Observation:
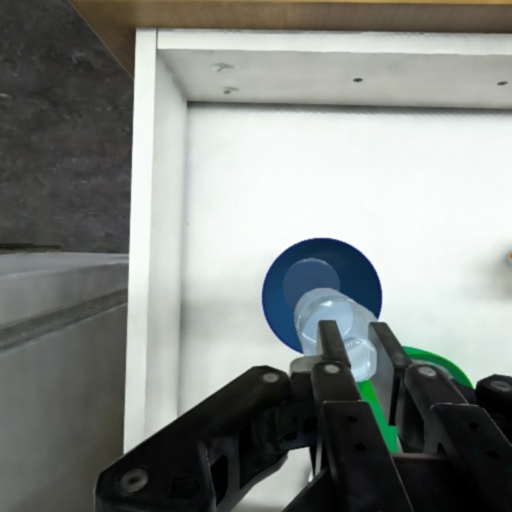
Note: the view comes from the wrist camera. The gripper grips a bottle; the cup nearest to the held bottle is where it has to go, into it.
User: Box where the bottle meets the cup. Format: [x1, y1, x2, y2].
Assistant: [200, 190, 460, 450]
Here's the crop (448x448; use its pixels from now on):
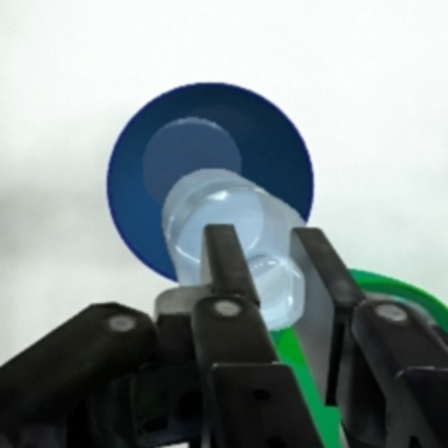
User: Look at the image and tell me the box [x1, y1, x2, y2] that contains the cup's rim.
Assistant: [110, 85, 311, 284]
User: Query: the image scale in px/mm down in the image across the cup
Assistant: 2.7
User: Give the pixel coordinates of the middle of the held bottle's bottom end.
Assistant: [212, 218]
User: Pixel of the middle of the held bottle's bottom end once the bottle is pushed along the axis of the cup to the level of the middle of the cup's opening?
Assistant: [211, 217]
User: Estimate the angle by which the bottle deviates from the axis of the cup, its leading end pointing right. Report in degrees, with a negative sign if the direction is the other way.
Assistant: 1
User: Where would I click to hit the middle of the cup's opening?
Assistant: [209, 185]
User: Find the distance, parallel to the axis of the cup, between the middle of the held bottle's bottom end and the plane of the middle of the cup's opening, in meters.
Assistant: Can't tell exactly from nearly end-on: roughly 0.000 to 0.024 m. A side view would help.
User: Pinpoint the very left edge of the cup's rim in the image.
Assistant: [109, 184]
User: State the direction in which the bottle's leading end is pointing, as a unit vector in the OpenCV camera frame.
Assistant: [0.05, 0.00, 1.00]
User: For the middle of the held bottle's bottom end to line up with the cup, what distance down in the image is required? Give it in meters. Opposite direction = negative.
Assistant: -0.012
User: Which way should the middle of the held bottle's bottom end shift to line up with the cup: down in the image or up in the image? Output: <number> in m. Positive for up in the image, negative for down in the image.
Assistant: 0.012
